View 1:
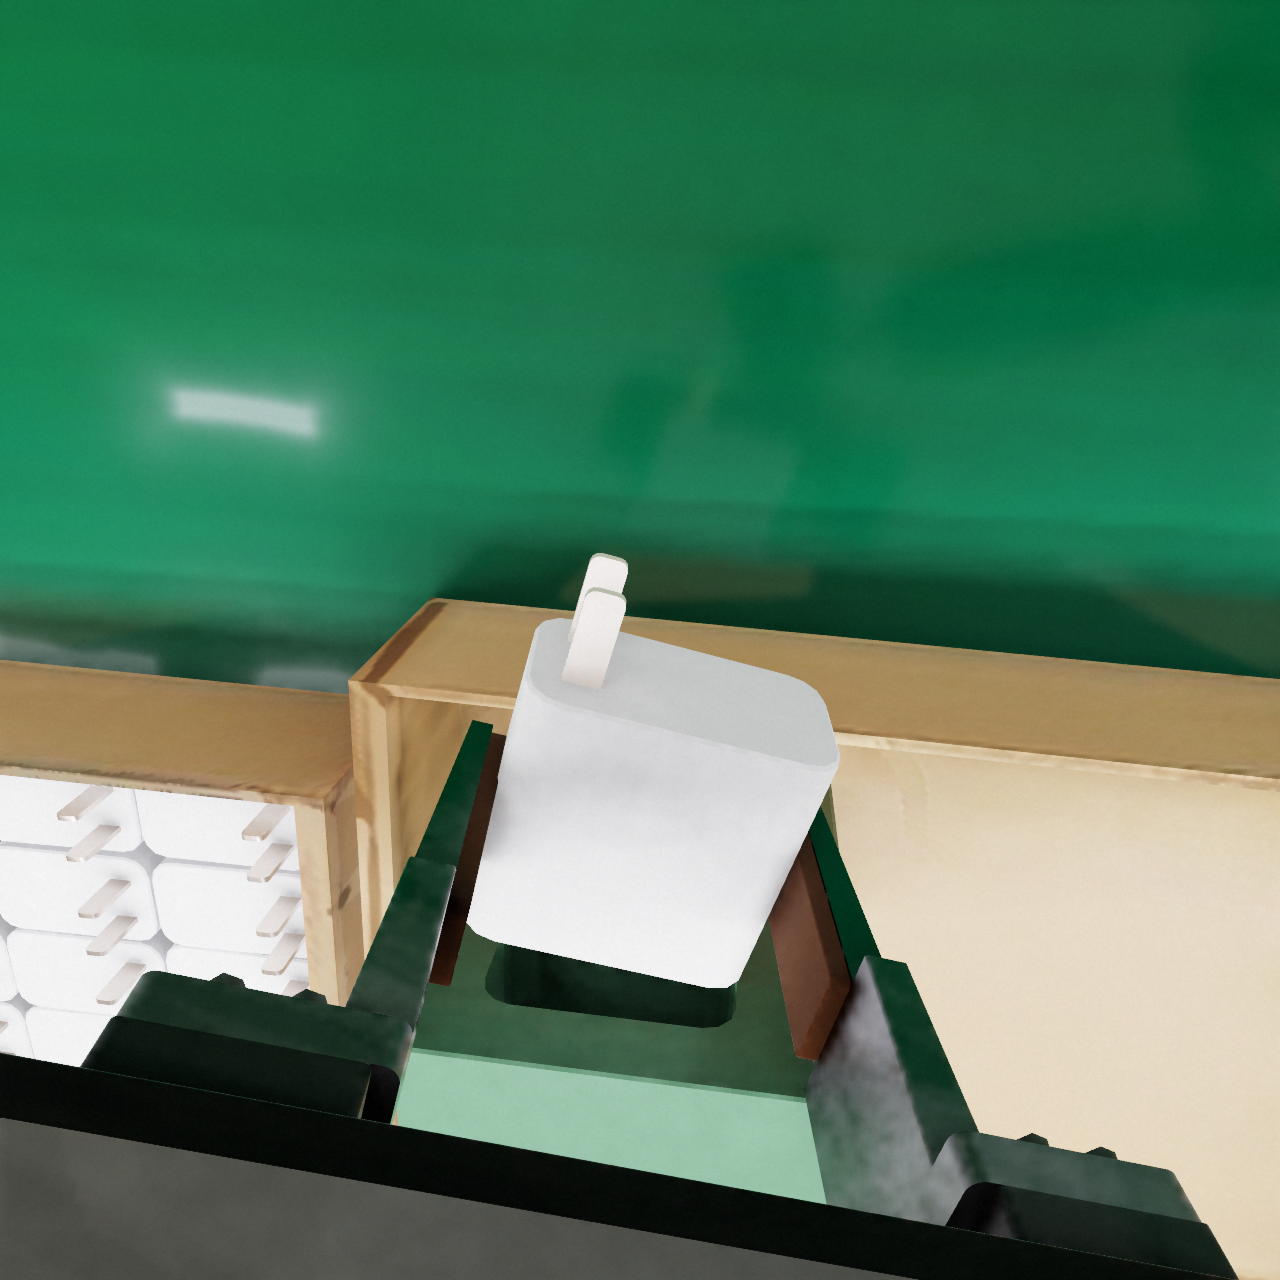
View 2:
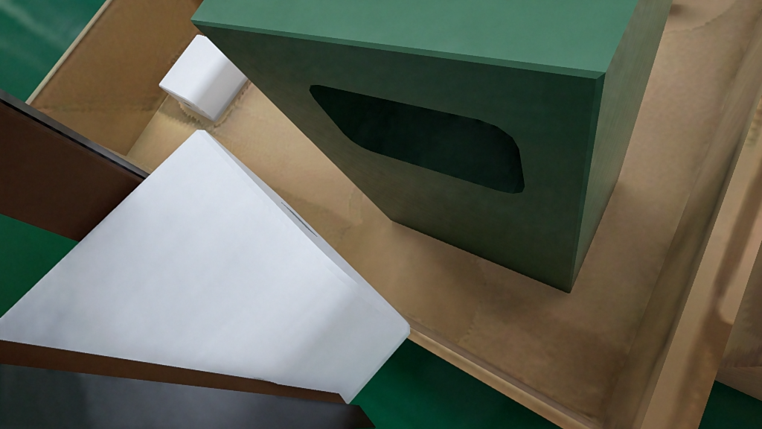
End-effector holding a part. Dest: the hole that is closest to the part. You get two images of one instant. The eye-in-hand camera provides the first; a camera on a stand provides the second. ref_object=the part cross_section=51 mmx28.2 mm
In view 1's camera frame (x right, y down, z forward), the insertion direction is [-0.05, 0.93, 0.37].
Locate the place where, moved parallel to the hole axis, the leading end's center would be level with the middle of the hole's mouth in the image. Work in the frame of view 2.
(377, 81)
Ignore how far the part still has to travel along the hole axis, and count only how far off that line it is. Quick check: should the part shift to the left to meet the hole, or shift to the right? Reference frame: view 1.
It should shift to the right.
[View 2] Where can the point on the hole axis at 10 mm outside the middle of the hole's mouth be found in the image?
(391, 176)
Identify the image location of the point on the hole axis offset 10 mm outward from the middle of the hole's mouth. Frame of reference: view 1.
(616, 928)
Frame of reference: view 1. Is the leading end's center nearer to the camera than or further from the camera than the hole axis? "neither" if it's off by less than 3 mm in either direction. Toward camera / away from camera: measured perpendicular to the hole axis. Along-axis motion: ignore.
nearer
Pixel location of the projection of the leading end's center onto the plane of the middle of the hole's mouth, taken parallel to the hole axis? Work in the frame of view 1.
(599, 1036)
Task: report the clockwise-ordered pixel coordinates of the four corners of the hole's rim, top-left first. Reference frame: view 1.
(510, 911), (738, 937), (735, 1032), (476, 1000)
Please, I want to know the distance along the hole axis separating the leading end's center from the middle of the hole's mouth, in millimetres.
30 mm
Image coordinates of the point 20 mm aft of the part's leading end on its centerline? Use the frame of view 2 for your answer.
(214, 305)
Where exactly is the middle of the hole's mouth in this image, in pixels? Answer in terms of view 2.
(411, 139)
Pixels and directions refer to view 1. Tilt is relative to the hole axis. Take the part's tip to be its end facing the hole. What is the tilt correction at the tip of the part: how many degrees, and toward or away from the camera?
6.8° toward the camera
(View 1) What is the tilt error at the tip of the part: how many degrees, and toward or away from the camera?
6.8° away from the camera
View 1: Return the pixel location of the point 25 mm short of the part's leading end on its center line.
(643, 805)
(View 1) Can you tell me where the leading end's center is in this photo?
(604, 910)
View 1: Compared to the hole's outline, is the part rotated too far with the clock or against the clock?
against
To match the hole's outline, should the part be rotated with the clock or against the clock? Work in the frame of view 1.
with
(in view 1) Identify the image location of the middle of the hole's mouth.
(614, 967)
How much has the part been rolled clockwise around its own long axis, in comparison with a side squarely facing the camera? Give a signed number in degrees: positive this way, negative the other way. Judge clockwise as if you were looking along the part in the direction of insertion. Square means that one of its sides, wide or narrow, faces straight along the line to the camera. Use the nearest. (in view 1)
-11.7
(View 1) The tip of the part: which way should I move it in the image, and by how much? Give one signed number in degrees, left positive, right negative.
-13.4°
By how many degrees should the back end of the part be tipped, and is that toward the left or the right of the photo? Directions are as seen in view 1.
13.4°, toward the left.
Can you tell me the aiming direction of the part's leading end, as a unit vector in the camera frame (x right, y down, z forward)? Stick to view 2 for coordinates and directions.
[0.68, -0.73, 0.12]
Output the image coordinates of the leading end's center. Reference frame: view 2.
(298, 218)
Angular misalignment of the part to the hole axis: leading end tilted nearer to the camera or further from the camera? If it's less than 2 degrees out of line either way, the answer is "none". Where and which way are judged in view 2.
nearer
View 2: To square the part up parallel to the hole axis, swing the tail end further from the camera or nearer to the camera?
nearer
